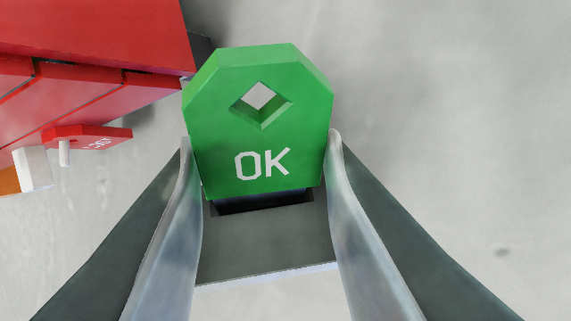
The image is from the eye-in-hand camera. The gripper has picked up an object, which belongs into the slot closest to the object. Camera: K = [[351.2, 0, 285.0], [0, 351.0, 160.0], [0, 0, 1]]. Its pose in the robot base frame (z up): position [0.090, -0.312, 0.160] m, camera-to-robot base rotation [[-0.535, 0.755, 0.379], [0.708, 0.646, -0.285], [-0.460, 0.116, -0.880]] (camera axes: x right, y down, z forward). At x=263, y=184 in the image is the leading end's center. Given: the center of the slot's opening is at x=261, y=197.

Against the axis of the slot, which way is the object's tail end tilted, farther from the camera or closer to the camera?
Farther
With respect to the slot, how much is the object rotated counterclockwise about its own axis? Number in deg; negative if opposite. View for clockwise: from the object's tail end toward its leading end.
-1
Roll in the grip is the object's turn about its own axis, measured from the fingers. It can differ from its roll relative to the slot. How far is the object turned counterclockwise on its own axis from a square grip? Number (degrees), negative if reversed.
6
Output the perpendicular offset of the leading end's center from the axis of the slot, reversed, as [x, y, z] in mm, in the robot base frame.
[0.3, -0.2, 0.2]
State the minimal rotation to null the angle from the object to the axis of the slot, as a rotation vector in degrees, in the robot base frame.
[-10, 11, -10]
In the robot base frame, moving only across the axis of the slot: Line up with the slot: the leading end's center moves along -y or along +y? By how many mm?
-y, 0.2 mm
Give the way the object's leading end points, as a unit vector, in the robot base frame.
[0.79, 0.18, -0.59]
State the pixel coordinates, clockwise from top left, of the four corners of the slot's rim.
x=208, y=194, x=310, y=179, x=314, y=201, x=210, y=217
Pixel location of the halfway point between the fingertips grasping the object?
x=261, y=156
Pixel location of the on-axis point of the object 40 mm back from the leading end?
x=256, y=53
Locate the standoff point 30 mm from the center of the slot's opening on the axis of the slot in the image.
x=261, y=159
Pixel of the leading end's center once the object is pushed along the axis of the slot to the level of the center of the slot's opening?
x=263, y=197
